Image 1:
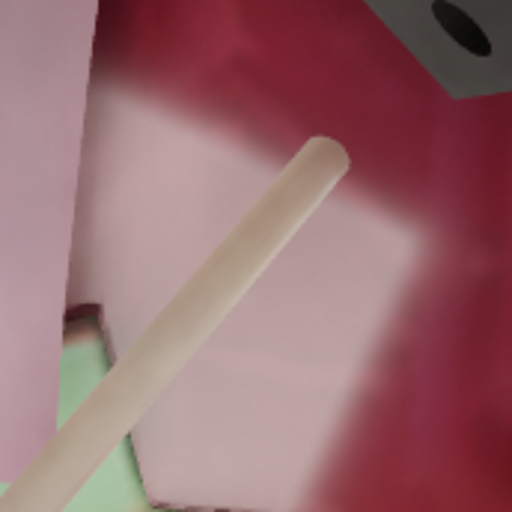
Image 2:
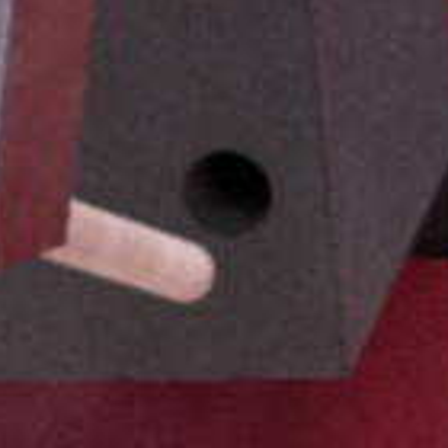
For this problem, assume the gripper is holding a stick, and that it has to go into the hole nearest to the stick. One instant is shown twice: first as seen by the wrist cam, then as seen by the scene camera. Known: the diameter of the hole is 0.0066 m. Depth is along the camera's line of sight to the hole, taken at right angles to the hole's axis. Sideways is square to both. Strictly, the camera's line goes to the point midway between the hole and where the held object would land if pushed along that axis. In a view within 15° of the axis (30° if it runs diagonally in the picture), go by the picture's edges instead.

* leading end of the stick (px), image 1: [330, 151]
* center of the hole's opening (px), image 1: [461, 28]
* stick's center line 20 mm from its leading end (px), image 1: [198, 307]
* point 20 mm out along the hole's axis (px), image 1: [289, 190]
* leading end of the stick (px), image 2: [186, 272]
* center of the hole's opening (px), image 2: [226, 193]
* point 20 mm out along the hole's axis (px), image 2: [170, 294]
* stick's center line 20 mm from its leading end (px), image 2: [124, 251]
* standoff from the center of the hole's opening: 15.1 mm
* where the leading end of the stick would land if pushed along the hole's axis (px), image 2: [228, 197]
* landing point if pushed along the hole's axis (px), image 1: [460, 29]
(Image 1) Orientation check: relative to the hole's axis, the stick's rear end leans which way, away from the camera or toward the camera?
toward
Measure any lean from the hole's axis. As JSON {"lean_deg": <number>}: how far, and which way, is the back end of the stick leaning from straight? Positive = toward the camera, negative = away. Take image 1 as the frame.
{"lean_deg": 25}
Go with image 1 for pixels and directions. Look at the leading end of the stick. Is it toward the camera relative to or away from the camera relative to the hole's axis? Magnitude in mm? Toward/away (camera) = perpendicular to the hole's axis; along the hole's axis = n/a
away, 0.3 mm
